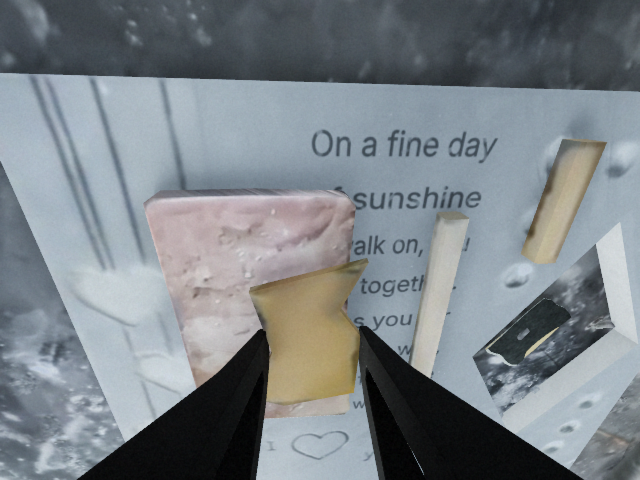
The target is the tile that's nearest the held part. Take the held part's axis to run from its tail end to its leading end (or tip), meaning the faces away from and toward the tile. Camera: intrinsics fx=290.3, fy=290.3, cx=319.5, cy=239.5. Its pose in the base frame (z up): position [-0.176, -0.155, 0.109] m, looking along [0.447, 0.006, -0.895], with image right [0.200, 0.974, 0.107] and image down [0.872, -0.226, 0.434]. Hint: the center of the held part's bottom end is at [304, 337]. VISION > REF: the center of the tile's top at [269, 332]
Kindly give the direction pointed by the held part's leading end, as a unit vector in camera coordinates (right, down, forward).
[-0.04, -0.44, 0.90]

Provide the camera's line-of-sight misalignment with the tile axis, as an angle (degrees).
43.3

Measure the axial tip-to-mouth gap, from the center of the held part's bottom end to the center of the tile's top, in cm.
0.4

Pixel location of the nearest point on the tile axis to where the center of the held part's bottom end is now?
[269, 340]

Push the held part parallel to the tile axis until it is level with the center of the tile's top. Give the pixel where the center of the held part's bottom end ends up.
[304, 330]

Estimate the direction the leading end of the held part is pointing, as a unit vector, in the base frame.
[0.01, 0.07, -1.00]

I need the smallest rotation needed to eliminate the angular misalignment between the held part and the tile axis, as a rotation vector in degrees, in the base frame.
[-4, 1, 0]

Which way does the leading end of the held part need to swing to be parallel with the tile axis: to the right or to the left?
left

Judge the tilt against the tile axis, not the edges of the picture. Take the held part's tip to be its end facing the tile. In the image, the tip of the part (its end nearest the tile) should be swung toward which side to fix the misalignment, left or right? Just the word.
left

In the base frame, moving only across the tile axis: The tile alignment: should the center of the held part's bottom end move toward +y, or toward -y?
-y

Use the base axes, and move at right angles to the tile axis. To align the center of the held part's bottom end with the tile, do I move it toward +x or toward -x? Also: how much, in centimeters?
0.3 cm -x

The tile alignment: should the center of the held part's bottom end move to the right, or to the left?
left
